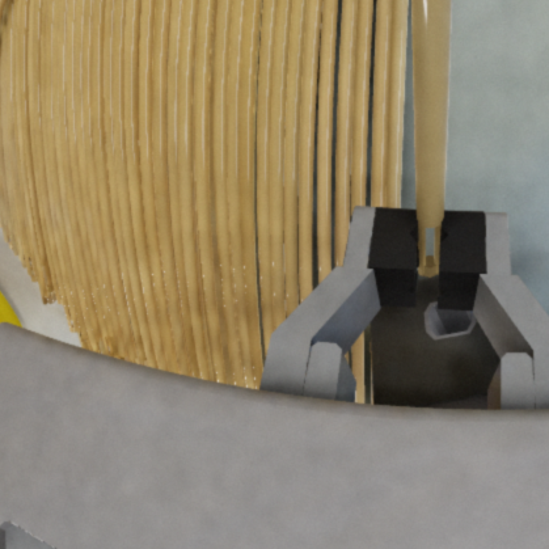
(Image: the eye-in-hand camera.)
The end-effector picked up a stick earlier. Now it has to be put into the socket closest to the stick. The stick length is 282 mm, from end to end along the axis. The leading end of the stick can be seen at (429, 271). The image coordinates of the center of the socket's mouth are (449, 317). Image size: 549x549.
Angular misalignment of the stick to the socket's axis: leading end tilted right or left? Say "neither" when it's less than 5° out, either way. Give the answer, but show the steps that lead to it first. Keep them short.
Leading end at (429, 271)
50 mm back along its center line: (431, 116)
If it were straight, that would be at (366, 124)
The difference has a component of 62.5 px right
At about 5.72 px/mm, that's 62.5 / 5.72 = 10.9 mm
Its tail end leans asin(10.9 / 50) = 13° that way, so its leading end points left
So: left

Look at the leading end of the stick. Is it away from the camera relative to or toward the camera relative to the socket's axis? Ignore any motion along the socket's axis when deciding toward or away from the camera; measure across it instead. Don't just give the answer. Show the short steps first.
Leading end at (429, 271), socket at (449, 317)
Gap along the axis ≈ 15.4 mm
Pushed straight in, it lands at (441, 298)
Its miss has a component of 20.5 px away from the camera
Scale that way ≈ 3.16 px/mm
Offset = 20.5 / 3.16 = 6.5 mm
So: away

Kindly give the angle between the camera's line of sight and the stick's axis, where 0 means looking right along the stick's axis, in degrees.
32°
